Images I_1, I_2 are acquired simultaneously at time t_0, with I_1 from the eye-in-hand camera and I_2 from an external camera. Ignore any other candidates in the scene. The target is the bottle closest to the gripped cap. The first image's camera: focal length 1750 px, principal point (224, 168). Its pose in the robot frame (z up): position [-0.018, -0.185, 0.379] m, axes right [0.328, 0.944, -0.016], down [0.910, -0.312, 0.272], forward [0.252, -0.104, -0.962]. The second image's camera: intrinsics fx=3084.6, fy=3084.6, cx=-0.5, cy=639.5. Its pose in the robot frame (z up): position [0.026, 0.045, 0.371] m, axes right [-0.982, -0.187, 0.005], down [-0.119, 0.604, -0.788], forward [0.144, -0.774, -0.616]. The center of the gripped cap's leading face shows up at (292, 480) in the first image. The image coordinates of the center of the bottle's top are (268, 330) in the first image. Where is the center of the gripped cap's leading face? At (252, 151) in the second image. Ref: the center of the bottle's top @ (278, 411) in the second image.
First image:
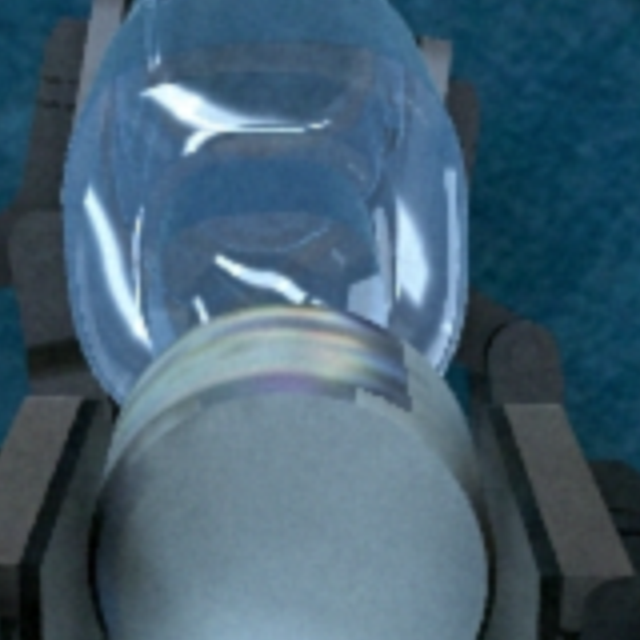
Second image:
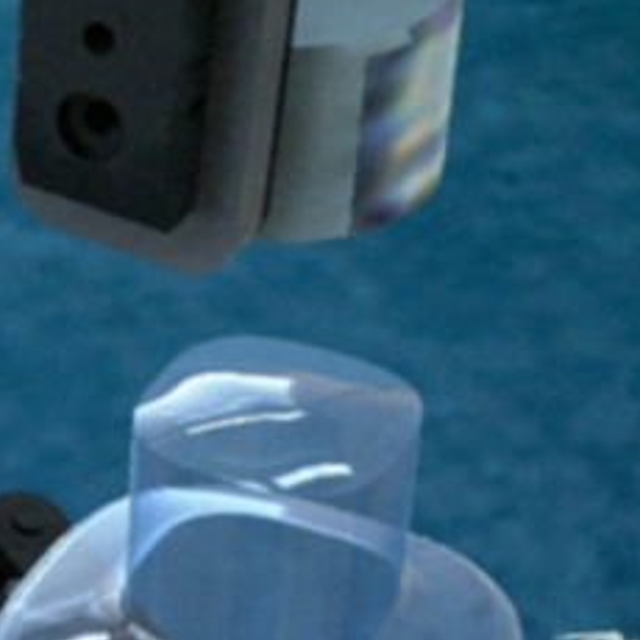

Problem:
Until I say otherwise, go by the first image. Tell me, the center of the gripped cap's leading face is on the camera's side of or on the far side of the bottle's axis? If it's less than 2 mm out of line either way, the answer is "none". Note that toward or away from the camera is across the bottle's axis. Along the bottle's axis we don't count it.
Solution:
Far side
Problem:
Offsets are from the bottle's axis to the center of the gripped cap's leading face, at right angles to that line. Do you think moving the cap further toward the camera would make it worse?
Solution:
No
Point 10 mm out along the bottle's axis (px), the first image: (269, 366)
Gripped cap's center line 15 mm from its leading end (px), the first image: (292, 560)
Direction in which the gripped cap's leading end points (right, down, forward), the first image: [0.04, -0.27, 0.96]
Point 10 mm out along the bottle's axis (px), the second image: (284, 323)
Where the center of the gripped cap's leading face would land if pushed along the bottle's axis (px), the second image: (235, 410)
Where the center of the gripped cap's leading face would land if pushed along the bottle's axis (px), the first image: (286, 362)
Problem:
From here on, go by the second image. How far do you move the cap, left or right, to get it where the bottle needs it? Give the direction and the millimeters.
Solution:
4.1 mm right
